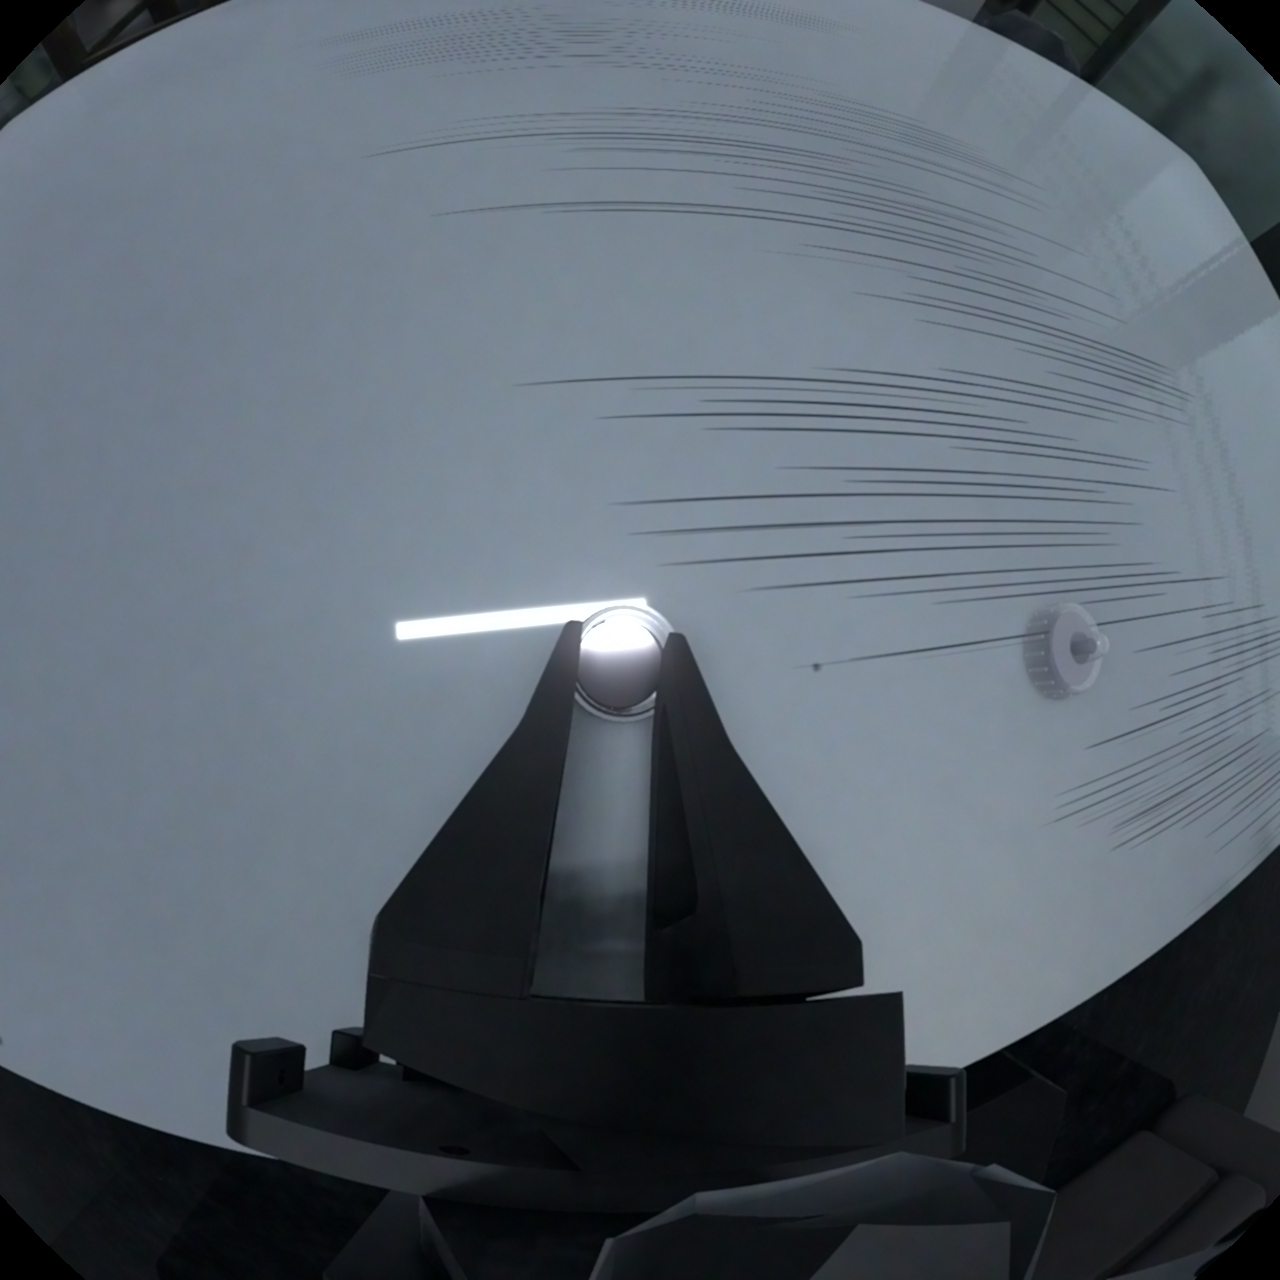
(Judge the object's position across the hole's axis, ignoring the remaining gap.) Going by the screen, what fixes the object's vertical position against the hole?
Bring it higher
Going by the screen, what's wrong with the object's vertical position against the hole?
It's low
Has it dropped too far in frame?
Yes
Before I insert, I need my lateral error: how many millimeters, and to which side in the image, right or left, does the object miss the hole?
2 mm, left
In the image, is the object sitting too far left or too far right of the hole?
Left
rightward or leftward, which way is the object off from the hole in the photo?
leftward
